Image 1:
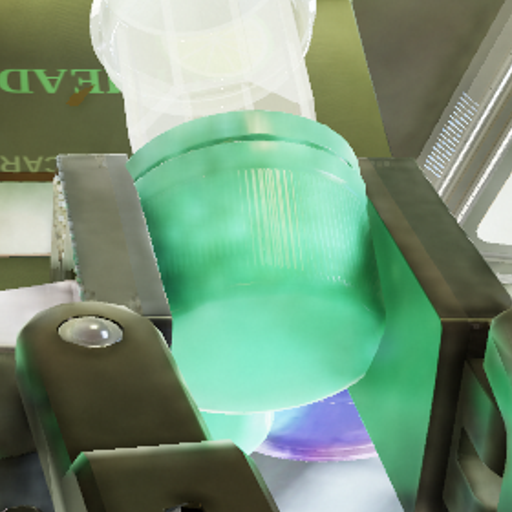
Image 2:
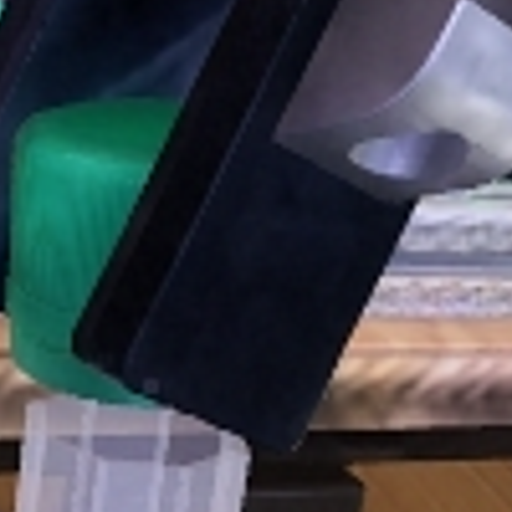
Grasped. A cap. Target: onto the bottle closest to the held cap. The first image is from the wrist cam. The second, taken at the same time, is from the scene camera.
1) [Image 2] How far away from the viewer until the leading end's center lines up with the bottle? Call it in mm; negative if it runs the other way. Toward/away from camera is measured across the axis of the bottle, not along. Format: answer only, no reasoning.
-0.1

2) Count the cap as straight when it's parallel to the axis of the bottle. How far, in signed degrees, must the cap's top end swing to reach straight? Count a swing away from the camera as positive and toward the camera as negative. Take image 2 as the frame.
+3°

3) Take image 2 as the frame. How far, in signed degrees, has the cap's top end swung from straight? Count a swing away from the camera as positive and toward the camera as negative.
-3°

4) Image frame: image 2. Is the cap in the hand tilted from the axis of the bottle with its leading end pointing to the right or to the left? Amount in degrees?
right, 5°

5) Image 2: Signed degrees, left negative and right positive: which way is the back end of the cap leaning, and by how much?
-5°

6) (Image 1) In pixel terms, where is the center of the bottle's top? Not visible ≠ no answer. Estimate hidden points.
x=224, y=141

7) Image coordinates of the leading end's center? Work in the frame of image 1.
x=235, y=186

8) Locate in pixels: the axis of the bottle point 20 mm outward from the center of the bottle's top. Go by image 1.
x=250, y=286

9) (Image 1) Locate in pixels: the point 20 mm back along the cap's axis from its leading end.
x=257, y=349

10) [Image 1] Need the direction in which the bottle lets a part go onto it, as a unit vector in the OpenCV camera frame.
[-0.01, -0.76, 0.65]

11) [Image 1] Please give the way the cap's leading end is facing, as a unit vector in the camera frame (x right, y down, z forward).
[0.00, -0.82, 0.58]

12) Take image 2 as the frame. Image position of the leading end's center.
x=152, y=356

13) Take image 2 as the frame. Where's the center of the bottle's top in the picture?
x=137, y=427

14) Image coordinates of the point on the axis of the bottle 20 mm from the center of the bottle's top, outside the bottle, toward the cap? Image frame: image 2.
x=166, y=214

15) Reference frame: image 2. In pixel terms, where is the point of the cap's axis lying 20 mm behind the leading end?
x=163, y=138

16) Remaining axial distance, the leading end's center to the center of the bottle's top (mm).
6.9 mm

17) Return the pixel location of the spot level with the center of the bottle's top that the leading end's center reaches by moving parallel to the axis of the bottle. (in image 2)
x=142, y=428

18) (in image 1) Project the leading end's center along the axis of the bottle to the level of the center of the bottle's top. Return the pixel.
x=226, y=139

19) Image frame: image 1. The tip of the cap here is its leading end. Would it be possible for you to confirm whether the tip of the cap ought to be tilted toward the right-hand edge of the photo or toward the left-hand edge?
It ought to be tilted toward the left-hand edge.

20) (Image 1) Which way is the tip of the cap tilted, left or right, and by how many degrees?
Right, 2 degrees
